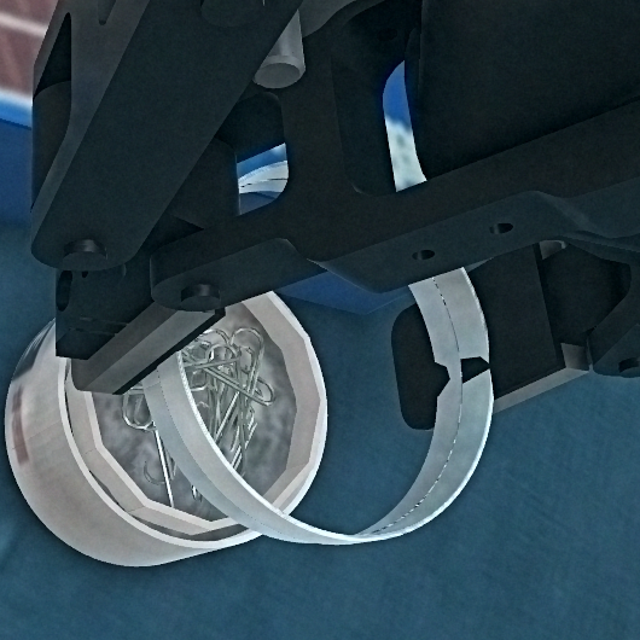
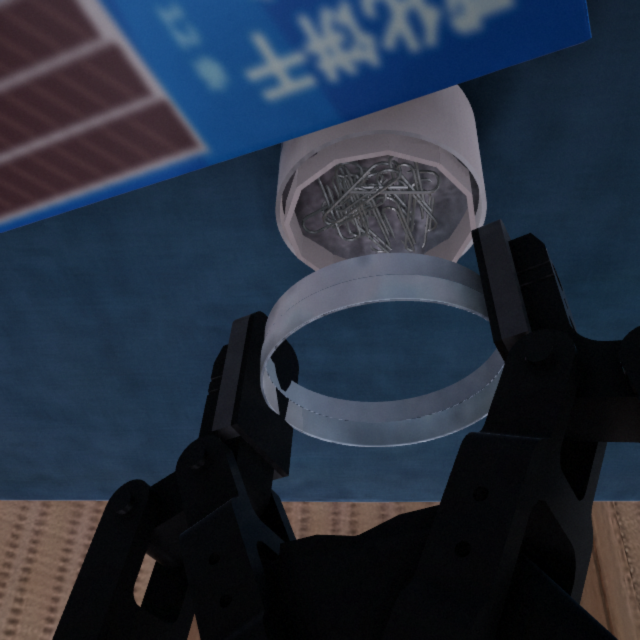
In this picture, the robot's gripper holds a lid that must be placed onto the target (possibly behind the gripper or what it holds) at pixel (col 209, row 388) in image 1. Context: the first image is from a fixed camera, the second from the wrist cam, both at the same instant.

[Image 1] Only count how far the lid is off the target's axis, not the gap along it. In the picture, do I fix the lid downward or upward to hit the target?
Fix it upward in the picture.

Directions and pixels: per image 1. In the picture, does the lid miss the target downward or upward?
It misses downward in the picture.

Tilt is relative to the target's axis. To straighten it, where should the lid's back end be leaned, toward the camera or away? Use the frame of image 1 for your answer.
It should be leaned toward the camera.

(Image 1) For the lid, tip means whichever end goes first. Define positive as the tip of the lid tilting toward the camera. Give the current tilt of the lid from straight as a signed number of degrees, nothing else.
2

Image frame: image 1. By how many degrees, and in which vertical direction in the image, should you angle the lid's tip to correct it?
3° down

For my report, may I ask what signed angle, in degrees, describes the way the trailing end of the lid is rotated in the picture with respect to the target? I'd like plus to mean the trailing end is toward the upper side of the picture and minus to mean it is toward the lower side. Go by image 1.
-3°

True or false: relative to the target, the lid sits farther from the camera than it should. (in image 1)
False
